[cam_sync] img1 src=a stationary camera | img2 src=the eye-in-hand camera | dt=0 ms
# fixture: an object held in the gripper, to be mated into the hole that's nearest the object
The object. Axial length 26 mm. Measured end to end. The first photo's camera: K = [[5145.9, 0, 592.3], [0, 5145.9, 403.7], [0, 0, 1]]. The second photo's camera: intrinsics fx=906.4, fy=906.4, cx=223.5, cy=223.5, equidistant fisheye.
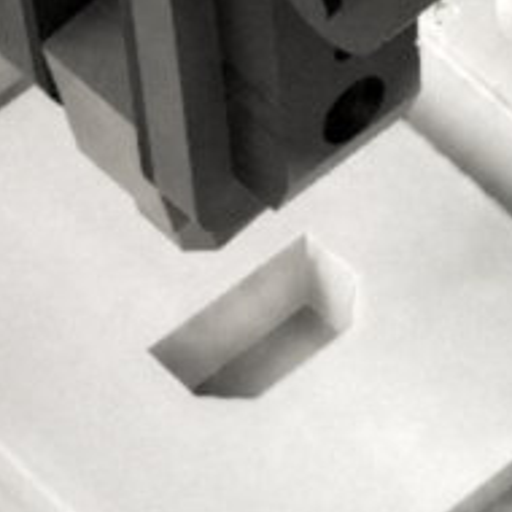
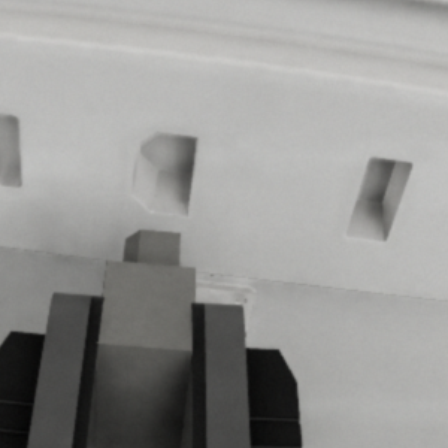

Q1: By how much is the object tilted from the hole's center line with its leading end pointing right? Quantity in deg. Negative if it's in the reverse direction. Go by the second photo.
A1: -3
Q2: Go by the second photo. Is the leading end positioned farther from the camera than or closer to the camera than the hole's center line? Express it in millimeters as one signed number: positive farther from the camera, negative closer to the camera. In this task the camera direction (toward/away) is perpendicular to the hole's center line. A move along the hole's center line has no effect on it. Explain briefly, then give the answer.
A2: The second photo: leading end at (149, 273), hole at (163, 175)
The first photo: leading end at (241, 176), hole at (265, 324)
Let g be the gap along the axis, d the offset away from the second photo's camera, and s the offset to the right in the second photo
s ≈ 0.3 mm
In the second photo it looks 14.8 mm out along the axis: 0.69 g + 0.73 d = 14.8
In the first photo it looks -1.6 mm across the axis (right is positive): 0.79 d - 0.61 s = -1.6
Solving: g = 23.3 mm, d = -1.8 mm
Final answer: -1.8
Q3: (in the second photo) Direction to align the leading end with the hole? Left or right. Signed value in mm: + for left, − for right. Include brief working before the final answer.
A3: Leading end at (149, 273), hole at (163, 175)
Gap along the axis ≈ 23.5 mm
Pushed straight in, it lands at (166, 168)
Its miss has a component of 1.9 px right
Scale that way ≈ 5.9 px/mm
Offset = 1.9 / 5.9 = 0.3 mm
Final answer: 0.3
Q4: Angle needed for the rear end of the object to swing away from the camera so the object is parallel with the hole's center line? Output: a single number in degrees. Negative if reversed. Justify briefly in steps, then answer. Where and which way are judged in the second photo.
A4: If it were straight, the object would be seen about 50° from end-on
It's seen about 41° from end-on
Its rear end leans 50 - 41 = 9° closer to the camera, so its leading end points farther from the camera
Final answer: 9
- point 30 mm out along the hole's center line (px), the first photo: (259, 121)
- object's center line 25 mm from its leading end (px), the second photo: (140, 398)
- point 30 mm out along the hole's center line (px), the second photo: (141, 314)
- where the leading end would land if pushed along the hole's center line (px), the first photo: (247, 332)
